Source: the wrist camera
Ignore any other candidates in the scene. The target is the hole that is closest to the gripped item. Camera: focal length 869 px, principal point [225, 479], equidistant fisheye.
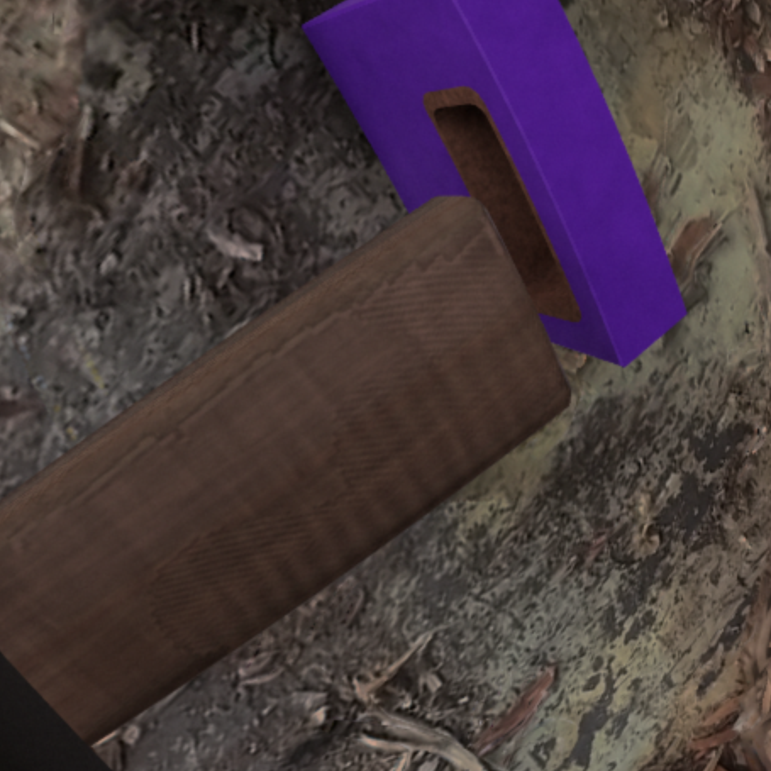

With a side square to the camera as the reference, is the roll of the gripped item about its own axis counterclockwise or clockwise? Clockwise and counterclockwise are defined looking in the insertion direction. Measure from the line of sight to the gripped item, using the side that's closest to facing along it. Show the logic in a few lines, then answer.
Across its leading end, its midline runs from [462, 192] to [556, 392]
Square to the camera, that would run from [442, 200] to [580, 395]
So it's rolled about 24° clockwise
Final answer: Clockwise

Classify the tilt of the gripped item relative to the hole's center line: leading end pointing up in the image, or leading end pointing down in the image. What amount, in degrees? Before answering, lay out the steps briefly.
Leading end at [513, 296]
50 mm back along its center line: [308, 442]
If it were straight, that would be at [312, 448]
The difference has a component of 6.7 px up in the image
At about 5.44 px/mm, that's 6.7 / 5.44 = 1.2 mm
Its back end leans asin(1.2 / 50) = 1° that way, so its leading end points down in the image
Final answer: Down, 1°

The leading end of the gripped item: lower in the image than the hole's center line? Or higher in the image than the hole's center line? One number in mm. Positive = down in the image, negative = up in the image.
16.0

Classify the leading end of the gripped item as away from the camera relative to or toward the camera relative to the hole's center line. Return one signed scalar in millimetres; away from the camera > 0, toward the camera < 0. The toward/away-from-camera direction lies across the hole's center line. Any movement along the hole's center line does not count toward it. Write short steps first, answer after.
Leading end at [513, 296], hole at [504, 207]
Gap along the axis ≈ 19.9 mm
Pushed straight in, it lands at [581, 244]
Its miss has a component of 40.5 px toward the camera
Scale that way ≈ 2.21 px/mm
Offset = 40.5 / 2.21 = 18.3 mm
Final answer: -18.3

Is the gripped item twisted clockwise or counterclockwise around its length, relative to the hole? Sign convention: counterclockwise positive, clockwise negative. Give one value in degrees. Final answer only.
2

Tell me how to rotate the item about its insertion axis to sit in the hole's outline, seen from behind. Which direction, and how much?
Clockwise, 2 degrees
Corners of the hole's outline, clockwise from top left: [428, 108], [479, 103], [576, 310], [522, 296]
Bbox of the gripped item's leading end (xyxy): [441, 192, 580, 402]
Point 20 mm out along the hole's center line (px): [438, 254]
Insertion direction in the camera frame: [0.80, -0.60, 0.04]
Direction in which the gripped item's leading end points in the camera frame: [0.82, -0.58, 0.02]
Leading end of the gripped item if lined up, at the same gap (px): [438, 254]
